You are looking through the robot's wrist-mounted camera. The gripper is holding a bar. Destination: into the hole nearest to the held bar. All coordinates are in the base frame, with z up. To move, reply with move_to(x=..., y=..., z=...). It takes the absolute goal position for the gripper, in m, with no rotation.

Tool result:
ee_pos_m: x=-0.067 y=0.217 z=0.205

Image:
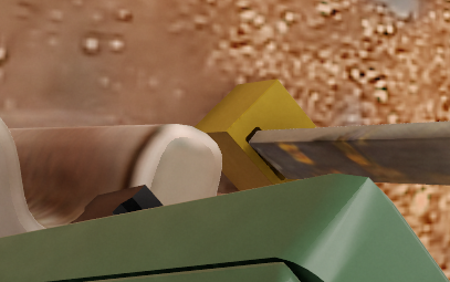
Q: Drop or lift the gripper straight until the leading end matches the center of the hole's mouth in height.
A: move_to(x=-0.067, y=0.217, z=0.203)
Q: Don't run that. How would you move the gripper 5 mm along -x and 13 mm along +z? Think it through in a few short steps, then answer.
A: Now at x=-0.067 y=0.217 z=0.205
Move by x=-0.005 y=0.000 z=0.013
x: -0.067 - 0.005 = -0.072
y: 0.217 + 0.000 = 0.217
z: 0.205 + 0.013 = 0.218
So: move_to(x=-0.072, y=0.217, z=0.218)
